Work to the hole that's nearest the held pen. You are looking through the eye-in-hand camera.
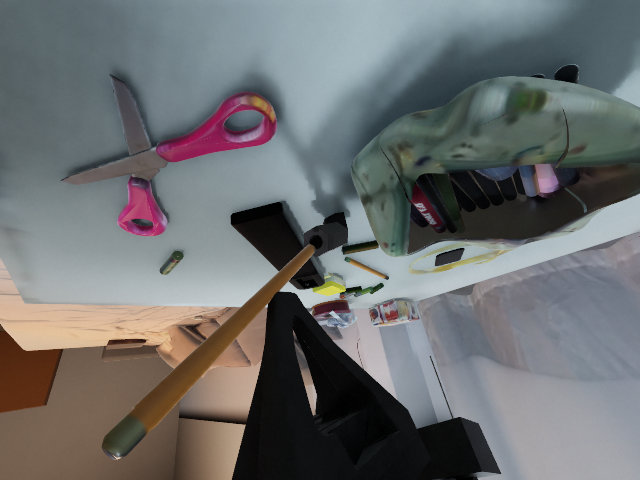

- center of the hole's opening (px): (315, 241)
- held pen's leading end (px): (311, 248)
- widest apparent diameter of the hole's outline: 15 px
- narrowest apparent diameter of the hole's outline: 13 px
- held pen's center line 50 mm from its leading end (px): (280, 279)
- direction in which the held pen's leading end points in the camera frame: [0.30, -0.30, 0.91]
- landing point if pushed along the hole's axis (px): (317, 246)
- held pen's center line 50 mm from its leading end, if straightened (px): (267, 264)
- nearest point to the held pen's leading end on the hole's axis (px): (309, 244)
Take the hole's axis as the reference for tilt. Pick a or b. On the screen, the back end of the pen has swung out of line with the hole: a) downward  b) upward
a
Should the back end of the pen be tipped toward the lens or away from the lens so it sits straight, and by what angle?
Away from the lens, 5°
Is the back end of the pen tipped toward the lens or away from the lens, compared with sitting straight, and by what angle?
Toward the lens, 5°
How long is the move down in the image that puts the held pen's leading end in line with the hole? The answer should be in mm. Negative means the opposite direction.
-3.7
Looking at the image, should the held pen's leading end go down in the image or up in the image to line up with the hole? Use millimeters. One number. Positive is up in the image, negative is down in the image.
3.7
